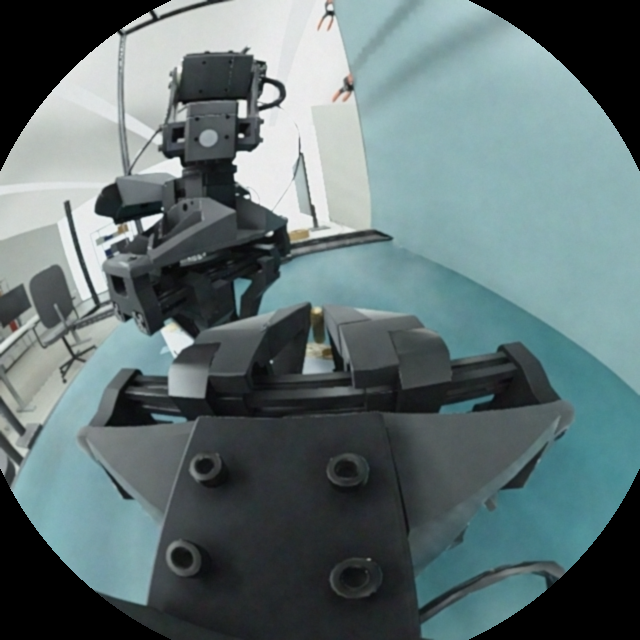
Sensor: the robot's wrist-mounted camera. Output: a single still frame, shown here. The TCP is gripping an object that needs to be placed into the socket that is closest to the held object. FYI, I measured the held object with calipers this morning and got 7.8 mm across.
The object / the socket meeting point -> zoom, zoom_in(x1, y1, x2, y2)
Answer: zoom_in(280, 290, 380, 390)
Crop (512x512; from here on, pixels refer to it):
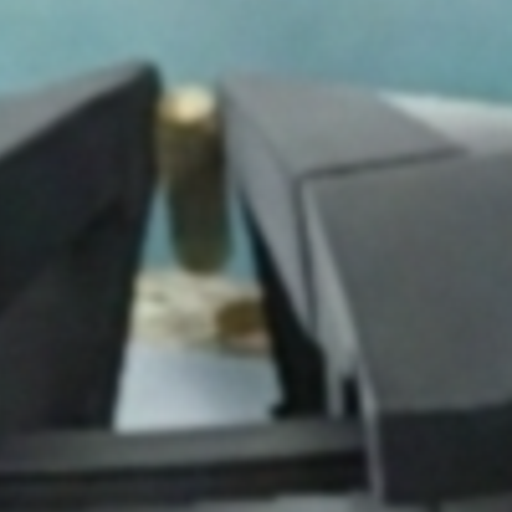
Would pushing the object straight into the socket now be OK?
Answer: No. Swing the object's top 3° to the left and 10° away from the viewer, pivoting on its leading end. Shift the object 4 mm to the right and 3 mm toward the viewer. Then push it straight in.
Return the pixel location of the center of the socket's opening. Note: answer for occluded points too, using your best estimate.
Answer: (245, 317)
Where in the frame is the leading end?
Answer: (204, 263)
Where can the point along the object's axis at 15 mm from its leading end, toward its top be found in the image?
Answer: (193, 170)
